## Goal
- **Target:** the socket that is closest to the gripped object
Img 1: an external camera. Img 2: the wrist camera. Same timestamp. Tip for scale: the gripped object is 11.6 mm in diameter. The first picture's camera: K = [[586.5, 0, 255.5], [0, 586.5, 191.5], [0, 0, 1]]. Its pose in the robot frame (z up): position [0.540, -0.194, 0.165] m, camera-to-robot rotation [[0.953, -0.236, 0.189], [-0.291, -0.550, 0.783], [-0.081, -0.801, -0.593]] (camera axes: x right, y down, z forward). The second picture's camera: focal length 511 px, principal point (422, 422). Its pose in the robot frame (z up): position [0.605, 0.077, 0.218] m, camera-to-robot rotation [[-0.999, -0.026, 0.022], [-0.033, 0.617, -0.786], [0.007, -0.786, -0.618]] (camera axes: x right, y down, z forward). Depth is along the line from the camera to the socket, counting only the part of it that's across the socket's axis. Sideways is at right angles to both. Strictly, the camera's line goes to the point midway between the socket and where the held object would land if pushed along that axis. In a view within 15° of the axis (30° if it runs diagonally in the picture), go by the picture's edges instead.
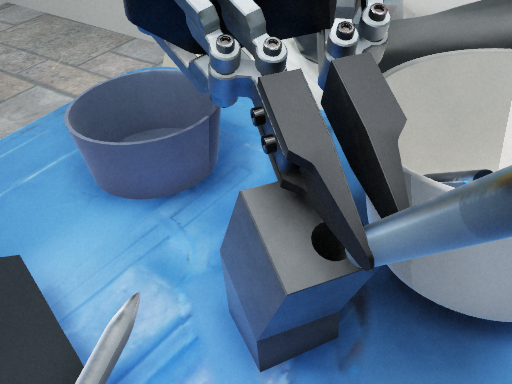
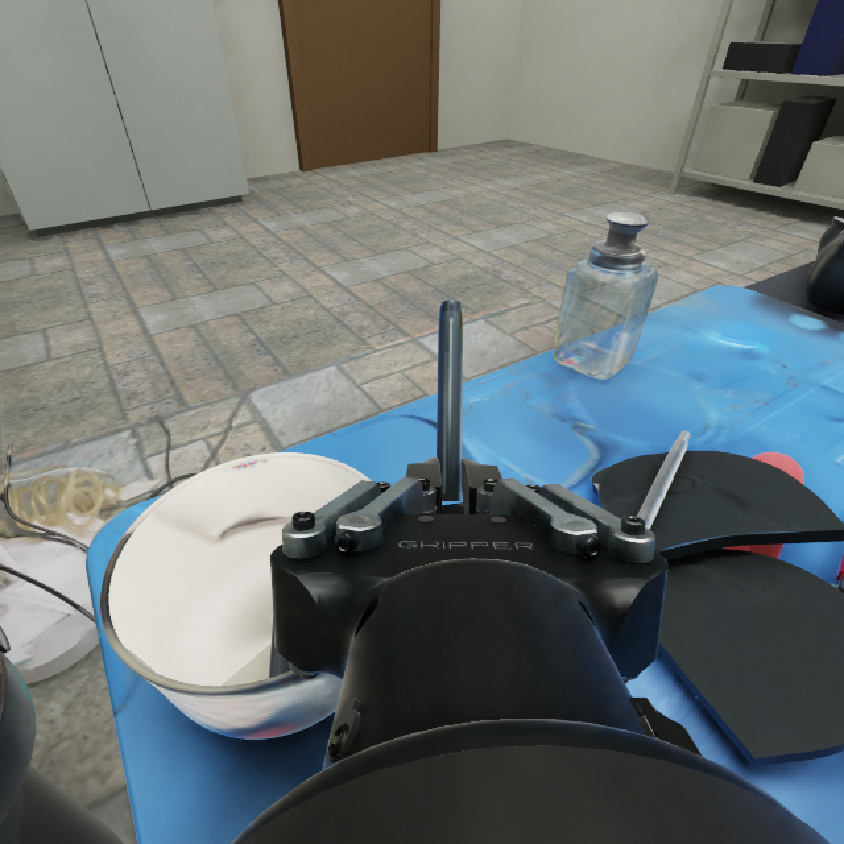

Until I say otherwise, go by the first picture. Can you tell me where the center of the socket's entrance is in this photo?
(332, 241)
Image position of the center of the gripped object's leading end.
(364, 248)
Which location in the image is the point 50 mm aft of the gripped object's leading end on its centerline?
(446, 222)
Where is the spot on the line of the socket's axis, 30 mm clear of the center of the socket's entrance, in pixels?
(368, 188)
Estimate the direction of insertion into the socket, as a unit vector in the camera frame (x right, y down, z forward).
[-0.19, 0.51, 0.84]
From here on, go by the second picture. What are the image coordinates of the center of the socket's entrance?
(465, 511)
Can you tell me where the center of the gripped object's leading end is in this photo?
(448, 500)
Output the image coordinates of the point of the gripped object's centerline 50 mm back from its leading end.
(449, 389)
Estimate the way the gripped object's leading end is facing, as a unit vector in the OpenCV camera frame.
[-0.02, 0.99, -0.10]
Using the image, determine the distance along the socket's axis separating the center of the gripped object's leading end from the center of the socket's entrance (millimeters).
3.7 mm
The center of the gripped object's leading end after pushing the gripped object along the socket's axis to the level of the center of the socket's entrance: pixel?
(449, 508)
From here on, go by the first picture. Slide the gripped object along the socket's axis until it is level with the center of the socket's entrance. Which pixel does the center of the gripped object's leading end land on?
(360, 253)
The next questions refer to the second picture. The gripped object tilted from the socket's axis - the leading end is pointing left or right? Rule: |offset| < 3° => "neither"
left
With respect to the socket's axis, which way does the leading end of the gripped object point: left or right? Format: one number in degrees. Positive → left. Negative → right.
7
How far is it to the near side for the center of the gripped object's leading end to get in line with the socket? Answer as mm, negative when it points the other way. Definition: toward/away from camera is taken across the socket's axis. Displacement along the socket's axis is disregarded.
5.6
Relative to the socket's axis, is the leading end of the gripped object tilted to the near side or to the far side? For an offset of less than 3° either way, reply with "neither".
near side
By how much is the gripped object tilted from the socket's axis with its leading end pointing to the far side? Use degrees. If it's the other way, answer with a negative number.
-18
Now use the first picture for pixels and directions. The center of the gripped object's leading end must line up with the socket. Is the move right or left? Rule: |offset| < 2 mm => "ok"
left
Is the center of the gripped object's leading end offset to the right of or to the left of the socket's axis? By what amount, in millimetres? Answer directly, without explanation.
right, 8.5 mm
